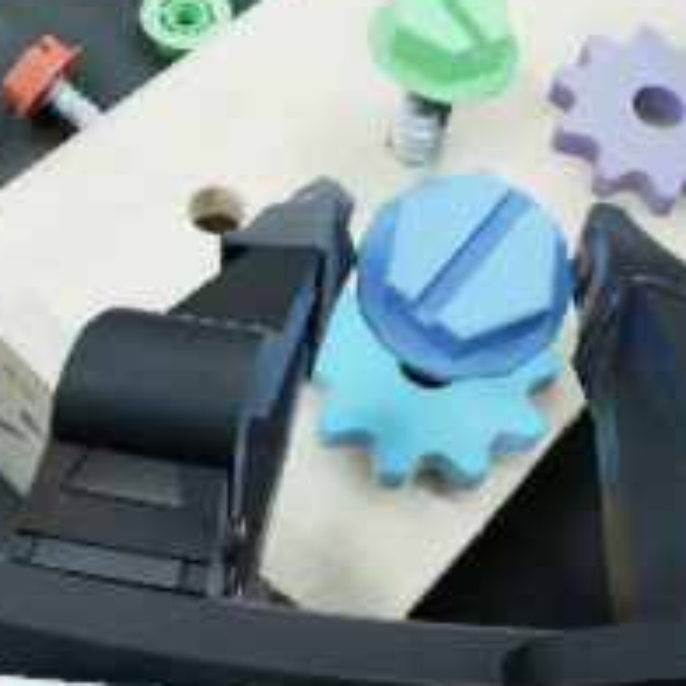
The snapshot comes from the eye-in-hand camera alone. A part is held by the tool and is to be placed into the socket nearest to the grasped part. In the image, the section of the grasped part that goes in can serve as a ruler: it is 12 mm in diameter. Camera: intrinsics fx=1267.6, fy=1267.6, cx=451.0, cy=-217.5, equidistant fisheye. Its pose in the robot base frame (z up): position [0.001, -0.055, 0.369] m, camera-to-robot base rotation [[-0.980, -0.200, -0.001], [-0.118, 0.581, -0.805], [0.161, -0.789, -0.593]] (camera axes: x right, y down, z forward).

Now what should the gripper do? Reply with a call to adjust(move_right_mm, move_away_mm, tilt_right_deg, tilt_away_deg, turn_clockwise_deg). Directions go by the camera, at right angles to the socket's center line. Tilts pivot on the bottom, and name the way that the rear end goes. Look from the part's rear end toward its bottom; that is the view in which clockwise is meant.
adjust(0.0, 8.2, -2, 13, 0)
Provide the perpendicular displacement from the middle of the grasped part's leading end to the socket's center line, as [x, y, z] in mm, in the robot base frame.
[-1.2, -8.1, 0.0]
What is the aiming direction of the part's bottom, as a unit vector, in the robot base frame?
[-0.01, -0.23, -0.97]
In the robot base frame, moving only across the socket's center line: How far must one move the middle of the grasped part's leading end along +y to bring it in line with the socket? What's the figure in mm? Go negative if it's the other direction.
-8.1
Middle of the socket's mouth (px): (430, 359)
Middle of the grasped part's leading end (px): (433, 351)
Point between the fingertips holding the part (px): (466, 218)
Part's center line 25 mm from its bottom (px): (449, 316)
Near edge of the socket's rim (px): (421, 387)
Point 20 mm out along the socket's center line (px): (446, 313)
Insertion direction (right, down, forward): [-0.16, 0.79, 0.59]
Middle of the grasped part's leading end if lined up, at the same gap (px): (445, 316)
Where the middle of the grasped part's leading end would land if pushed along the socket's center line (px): (418, 393)
